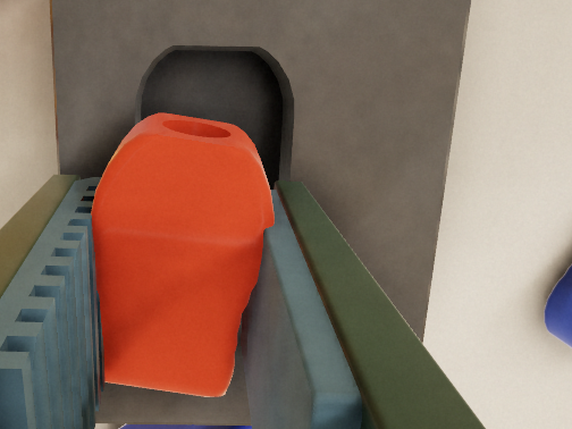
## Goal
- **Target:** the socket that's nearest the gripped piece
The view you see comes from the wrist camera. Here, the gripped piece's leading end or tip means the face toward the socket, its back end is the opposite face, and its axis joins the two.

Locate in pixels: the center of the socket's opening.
(212, 185)
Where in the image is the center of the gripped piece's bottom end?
(177, 246)
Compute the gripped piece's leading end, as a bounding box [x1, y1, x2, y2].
[98, 112, 262, 361]
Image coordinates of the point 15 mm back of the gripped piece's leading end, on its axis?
(171, 293)
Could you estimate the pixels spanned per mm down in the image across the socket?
7.0
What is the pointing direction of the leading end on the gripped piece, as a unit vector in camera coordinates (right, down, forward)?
[0.03, -0.42, 0.91]
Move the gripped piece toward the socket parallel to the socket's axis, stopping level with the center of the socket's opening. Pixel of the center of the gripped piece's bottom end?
(178, 235)
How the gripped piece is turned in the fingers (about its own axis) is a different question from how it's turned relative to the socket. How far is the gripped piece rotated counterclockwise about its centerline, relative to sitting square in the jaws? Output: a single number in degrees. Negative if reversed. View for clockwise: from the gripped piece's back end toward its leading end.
-7
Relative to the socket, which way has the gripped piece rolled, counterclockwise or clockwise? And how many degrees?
Clockwise, 8°
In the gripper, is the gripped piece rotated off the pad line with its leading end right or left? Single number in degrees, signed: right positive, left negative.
+1
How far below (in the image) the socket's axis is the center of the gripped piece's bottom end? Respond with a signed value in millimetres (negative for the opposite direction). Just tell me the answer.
+7.2
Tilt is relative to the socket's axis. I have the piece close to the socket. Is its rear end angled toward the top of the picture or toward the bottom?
Bottom
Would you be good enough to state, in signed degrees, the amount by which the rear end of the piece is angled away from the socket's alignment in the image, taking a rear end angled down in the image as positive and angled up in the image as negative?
+7°
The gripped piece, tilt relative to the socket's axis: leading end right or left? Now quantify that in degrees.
Right, 2°
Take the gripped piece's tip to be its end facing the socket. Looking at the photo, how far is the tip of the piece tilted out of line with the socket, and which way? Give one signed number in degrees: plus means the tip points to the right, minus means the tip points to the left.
2°
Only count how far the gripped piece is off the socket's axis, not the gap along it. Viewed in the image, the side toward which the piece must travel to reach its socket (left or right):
Right
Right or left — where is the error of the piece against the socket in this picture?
Left
